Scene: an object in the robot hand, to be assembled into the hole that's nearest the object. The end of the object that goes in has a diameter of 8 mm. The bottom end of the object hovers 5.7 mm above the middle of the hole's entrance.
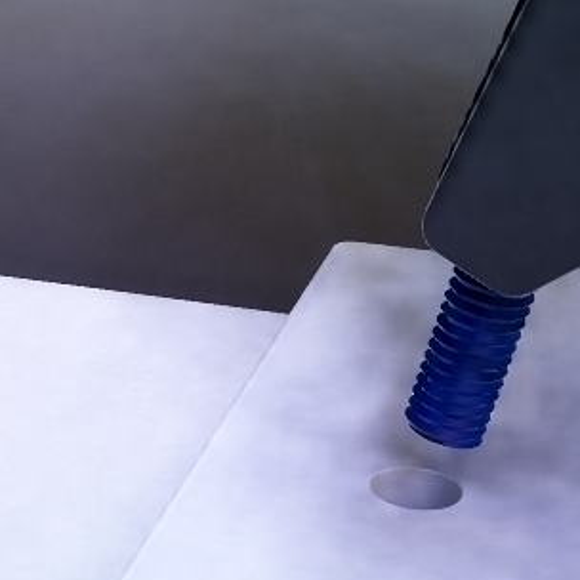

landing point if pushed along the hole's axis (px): [435, 479]
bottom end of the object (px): [442, 428]
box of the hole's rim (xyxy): [370, 466, 462, 508]
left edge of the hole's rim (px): [370, 481]
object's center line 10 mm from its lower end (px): [474, 338]
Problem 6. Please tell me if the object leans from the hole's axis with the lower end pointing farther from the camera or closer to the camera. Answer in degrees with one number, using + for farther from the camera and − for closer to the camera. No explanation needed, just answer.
0
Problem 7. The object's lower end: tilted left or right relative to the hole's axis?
left
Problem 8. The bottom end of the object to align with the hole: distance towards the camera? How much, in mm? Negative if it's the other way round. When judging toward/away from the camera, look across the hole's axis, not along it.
2.2
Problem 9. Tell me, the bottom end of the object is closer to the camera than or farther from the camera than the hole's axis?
farther
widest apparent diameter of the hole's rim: 92 px
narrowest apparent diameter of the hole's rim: 41 px
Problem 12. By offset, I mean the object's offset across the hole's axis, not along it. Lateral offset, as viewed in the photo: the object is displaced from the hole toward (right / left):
Right
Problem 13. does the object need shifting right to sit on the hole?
no
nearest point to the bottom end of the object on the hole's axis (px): [422, 435]
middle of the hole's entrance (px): [415, 487]
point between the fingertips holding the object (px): [478, 251]
